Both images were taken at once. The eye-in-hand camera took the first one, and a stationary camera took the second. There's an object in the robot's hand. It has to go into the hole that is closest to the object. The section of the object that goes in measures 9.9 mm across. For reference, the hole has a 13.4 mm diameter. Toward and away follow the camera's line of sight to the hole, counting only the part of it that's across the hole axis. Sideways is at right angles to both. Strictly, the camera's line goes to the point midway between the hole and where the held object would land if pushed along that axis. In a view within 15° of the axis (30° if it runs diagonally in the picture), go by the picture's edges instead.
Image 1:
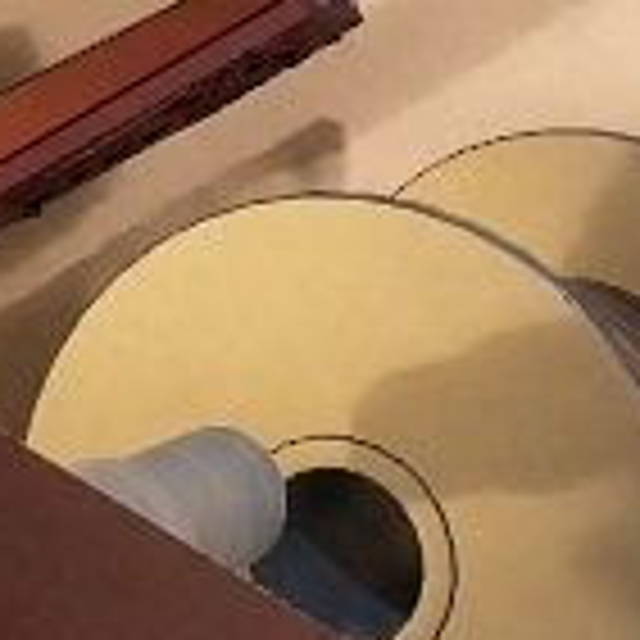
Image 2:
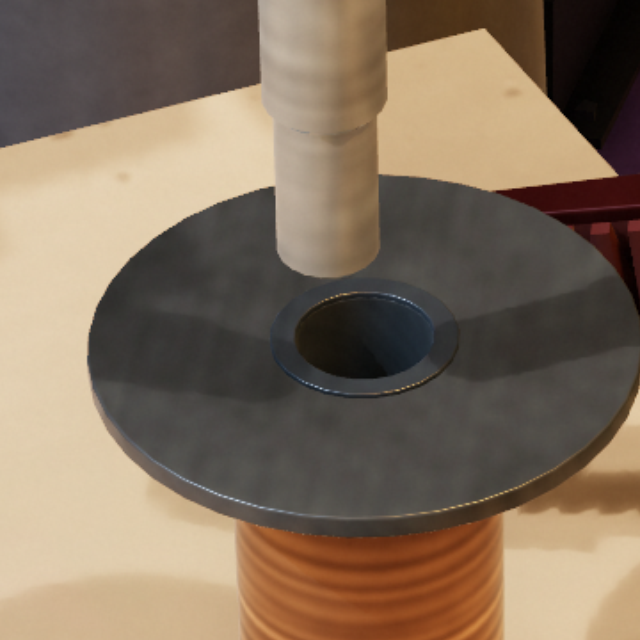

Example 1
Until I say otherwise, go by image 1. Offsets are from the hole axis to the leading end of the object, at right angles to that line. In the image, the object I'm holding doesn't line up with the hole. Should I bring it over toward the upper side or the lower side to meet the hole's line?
lower
